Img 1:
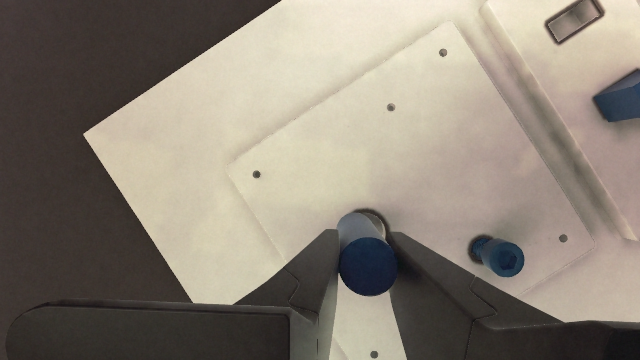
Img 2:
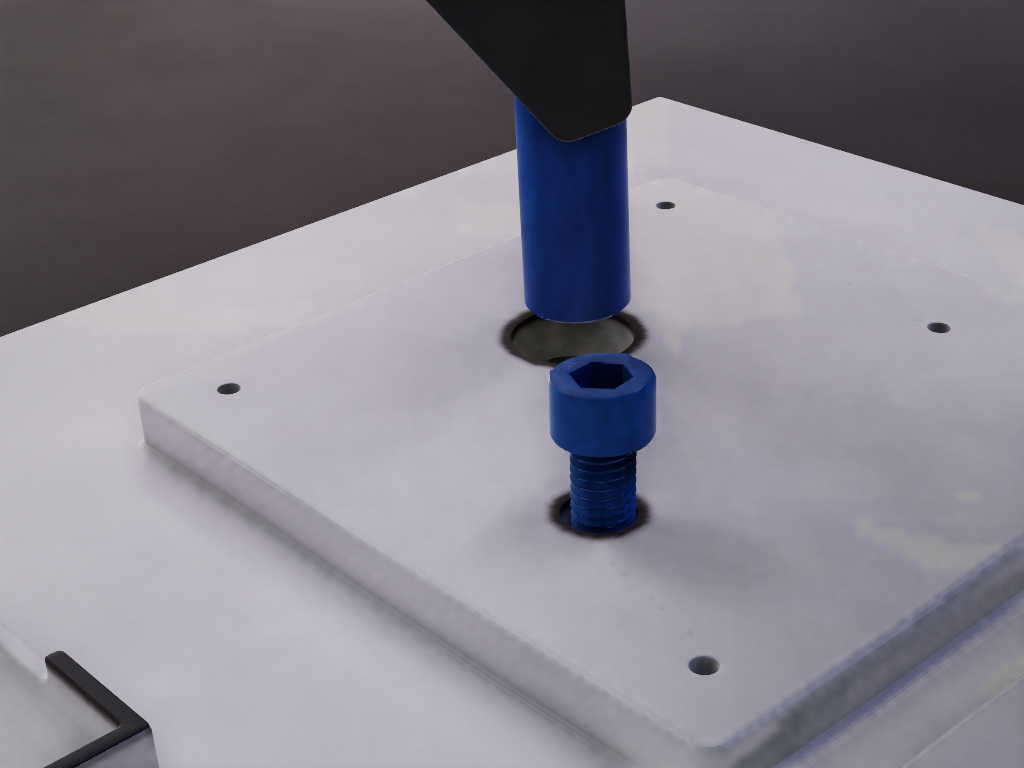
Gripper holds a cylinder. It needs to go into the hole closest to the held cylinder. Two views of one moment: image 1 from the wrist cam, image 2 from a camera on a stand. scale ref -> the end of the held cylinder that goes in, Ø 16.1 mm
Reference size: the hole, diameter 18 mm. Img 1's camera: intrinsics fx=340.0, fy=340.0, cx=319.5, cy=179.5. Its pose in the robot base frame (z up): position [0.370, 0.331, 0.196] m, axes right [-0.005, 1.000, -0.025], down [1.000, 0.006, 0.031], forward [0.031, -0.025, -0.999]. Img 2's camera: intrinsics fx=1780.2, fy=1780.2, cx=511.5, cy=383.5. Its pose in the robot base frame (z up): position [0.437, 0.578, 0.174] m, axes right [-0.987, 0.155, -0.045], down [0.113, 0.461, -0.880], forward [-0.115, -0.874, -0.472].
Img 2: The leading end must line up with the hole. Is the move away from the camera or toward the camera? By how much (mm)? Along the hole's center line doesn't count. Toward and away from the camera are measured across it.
Toward, 4.2 mm
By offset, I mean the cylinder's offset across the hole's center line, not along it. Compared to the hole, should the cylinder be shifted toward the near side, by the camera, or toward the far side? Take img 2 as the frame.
Toward the near side, 4.2 mm.
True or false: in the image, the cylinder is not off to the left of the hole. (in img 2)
True
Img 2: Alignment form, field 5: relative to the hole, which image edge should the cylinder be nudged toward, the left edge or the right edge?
Left edge
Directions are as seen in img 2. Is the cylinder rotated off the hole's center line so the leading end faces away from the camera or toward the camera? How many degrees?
0°
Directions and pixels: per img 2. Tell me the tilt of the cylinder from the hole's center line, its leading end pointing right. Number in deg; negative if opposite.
0
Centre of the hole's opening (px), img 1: (364, 234)
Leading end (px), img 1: (355, 231)
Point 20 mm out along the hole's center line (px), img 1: (370, 245)
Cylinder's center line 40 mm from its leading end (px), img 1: (365, 258)
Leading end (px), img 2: (577, 301)
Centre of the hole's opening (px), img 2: (572, 334)
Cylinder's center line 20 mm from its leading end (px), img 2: (573, 175)
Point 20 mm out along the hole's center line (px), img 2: (568, 209)
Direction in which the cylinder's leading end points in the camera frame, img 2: [0.05, 0.88, 0.47]
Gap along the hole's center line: 3.3 mm
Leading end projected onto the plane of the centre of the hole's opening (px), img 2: (578, 321)
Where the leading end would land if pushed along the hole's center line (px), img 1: (354, 230)
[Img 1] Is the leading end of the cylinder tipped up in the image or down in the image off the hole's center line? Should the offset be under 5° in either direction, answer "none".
none
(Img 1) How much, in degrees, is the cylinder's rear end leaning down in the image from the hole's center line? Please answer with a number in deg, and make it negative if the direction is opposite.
0
